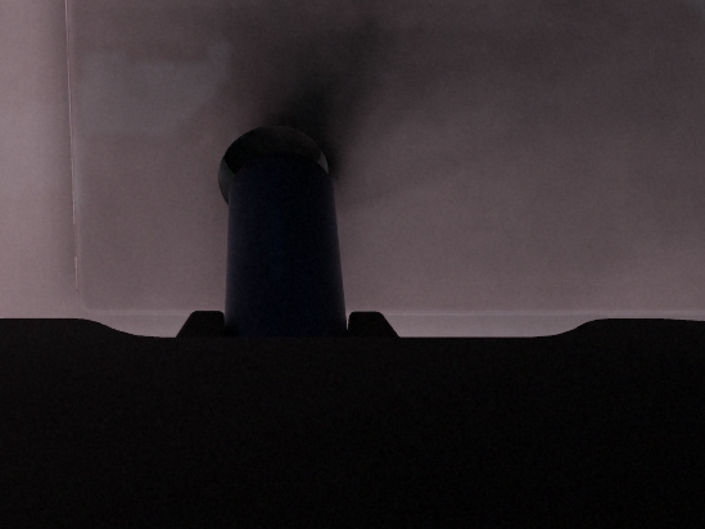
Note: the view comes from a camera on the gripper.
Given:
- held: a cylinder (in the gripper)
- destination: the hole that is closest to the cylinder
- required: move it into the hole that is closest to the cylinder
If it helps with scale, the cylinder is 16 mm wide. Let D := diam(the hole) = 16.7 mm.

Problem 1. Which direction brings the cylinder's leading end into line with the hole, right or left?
left

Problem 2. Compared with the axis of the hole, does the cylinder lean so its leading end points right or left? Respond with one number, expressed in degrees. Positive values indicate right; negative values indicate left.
+1

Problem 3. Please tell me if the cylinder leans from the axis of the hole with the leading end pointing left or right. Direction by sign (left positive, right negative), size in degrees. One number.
-1

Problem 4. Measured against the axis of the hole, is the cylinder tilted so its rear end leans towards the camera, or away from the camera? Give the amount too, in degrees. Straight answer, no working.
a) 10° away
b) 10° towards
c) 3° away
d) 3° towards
a

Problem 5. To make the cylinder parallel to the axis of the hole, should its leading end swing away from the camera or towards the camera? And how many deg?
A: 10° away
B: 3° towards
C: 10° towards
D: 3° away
A

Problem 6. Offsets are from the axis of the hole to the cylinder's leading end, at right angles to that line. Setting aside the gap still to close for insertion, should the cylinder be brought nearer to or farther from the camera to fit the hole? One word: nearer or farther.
nearer

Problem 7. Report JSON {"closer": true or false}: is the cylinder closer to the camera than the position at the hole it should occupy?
{"closer": false}
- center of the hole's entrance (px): (273, 176)
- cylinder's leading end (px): (281, 194)
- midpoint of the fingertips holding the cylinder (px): (278, 342)
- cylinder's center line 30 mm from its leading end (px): (285, 325)
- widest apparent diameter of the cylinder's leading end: 105 px
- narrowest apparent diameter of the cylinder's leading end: 86 px
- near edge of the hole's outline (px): (270, 126)
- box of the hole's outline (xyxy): [219, 126, 328, 225]
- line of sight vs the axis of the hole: 24°
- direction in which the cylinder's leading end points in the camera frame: [-0.04, -0.49, 0.87]
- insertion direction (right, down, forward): [-0.05, -0.34, 0.94]
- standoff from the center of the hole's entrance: 3.0 mm
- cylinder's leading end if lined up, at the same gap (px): (274, 184)
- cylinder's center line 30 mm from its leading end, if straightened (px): (288, 292)
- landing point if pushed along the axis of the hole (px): (281, 186)
